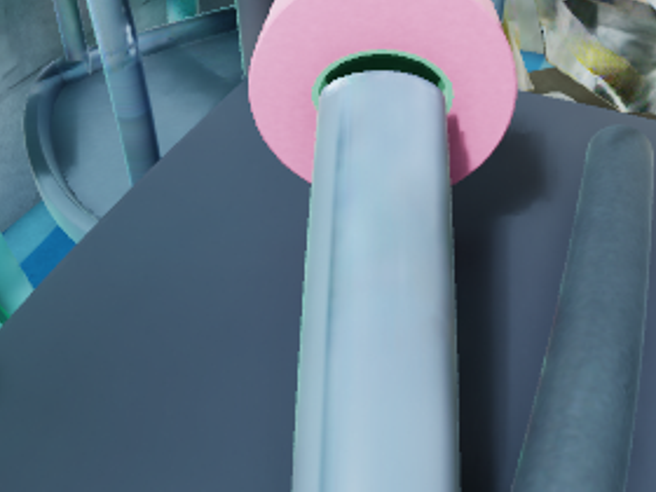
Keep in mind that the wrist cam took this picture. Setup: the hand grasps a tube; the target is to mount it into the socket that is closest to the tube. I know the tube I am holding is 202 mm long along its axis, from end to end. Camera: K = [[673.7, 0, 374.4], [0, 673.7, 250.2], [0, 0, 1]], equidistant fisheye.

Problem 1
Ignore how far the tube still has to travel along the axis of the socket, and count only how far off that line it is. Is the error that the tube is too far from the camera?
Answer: No
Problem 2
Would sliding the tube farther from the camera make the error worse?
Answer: No
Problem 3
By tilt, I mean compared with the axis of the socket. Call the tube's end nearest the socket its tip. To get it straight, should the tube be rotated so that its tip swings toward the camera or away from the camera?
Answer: Away from the camera
